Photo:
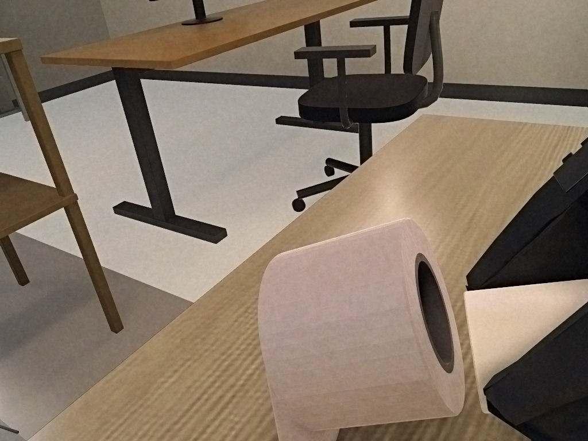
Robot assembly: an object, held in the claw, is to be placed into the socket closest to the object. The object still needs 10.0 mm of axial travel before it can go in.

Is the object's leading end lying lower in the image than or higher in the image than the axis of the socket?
lower
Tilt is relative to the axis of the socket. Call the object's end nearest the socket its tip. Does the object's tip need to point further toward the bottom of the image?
Yes
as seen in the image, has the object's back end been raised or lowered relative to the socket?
it's been lowered.
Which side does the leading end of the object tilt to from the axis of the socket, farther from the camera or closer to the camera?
closer
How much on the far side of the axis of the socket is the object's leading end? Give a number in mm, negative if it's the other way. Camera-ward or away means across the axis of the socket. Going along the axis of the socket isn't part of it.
-17
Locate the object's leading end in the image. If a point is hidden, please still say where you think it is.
[472, 350]
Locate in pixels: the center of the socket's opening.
[435, 311]
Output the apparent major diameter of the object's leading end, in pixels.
123 px
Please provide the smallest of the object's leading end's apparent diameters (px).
3 px
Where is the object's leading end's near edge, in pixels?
[471, 354]
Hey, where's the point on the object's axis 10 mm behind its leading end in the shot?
[516, 347]
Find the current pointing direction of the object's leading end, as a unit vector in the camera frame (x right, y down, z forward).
[-0.93, 0.15, 0.32]
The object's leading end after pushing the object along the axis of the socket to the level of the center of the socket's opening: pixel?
[432, 356]
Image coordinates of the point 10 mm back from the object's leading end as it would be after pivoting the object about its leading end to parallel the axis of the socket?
[515, 343]
